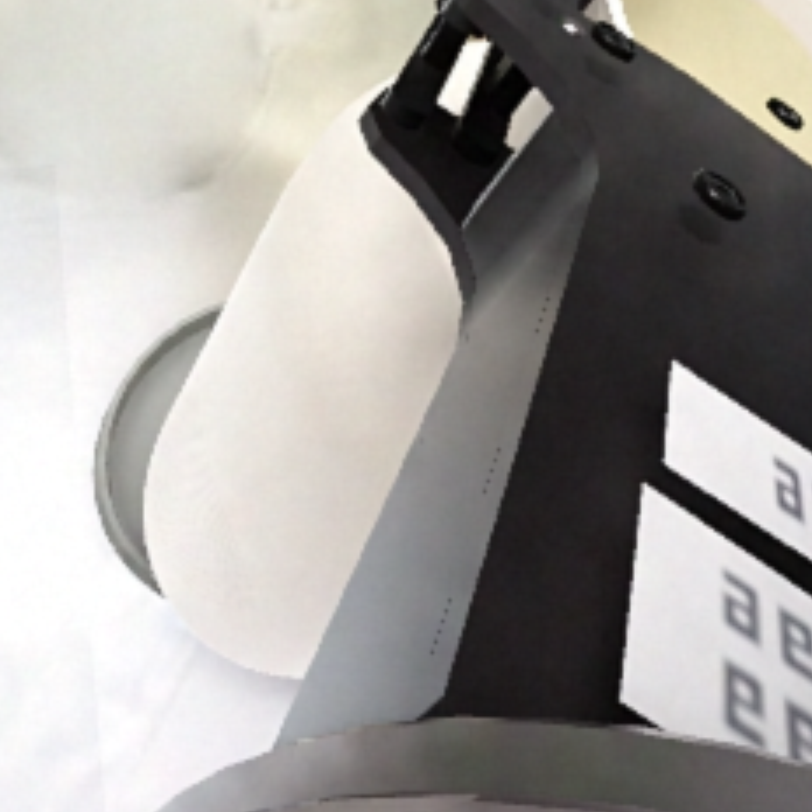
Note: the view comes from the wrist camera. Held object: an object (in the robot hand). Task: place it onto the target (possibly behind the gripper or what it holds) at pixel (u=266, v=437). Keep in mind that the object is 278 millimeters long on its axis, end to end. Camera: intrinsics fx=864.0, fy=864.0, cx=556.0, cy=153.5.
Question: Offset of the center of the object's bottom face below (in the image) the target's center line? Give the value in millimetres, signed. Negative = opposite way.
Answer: 20.7
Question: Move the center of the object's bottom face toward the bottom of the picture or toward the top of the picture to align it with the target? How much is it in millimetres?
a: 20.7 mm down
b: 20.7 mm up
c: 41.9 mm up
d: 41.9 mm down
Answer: b
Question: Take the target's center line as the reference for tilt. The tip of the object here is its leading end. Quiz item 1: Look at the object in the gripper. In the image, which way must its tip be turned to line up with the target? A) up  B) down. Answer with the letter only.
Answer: A
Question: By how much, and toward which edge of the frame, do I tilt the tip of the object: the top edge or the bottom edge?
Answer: 9° toward the top edge
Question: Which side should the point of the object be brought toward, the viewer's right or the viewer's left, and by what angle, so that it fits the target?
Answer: The viewer's right, 7°
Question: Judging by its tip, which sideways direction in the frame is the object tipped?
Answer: Left
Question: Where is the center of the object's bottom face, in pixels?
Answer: (322, 488)
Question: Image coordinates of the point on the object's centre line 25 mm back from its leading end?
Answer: (341, 469)
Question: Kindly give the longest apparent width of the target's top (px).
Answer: 328 px
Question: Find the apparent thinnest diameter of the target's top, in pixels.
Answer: 296 px
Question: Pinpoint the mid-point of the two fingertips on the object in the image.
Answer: (707, 77)
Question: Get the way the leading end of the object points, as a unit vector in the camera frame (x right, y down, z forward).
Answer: [-0.46, 0.55, 0.69]
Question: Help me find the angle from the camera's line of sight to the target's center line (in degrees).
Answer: 10°
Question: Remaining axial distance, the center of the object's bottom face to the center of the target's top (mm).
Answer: Unclear when looking along the axis: probably 10 to 52 mm. A look from the side would help.
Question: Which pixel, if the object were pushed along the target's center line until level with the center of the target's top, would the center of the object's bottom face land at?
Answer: (317, 493)
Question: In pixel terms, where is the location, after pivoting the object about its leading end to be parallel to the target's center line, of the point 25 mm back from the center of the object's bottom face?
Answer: (331, 479)
